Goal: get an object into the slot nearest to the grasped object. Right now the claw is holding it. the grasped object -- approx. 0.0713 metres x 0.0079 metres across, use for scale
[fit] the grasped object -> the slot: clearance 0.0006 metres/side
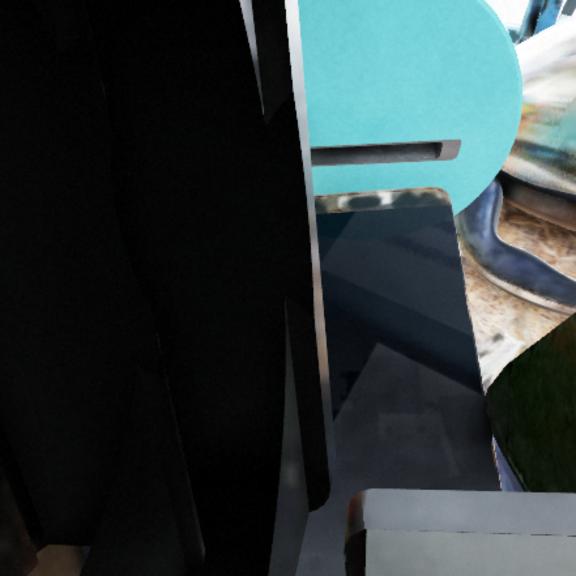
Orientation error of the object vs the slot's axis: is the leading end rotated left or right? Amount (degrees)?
Left, 1 degree
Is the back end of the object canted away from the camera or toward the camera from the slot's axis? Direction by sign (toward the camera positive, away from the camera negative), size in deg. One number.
-1
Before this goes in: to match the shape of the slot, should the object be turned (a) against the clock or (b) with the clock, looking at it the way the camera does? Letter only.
b
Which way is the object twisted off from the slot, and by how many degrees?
Counterclockwise, 2°
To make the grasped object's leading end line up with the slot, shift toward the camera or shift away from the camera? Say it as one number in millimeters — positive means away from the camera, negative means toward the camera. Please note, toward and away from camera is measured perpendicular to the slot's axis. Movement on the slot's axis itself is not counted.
-5
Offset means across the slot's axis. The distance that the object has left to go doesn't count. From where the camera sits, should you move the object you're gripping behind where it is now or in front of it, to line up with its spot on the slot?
In front
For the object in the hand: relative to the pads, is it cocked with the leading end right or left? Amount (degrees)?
0 degrees
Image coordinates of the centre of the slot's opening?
(362,154)
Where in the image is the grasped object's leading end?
(366,196)
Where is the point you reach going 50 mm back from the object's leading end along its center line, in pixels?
(368,294)
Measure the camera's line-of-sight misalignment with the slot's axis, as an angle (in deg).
38 degrees
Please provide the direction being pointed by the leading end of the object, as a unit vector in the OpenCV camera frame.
[0.01, -0.89, 0.45]
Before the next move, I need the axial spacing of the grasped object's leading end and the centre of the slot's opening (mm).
21 mm
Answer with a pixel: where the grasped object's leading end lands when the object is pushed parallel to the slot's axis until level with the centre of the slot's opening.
(366,163)
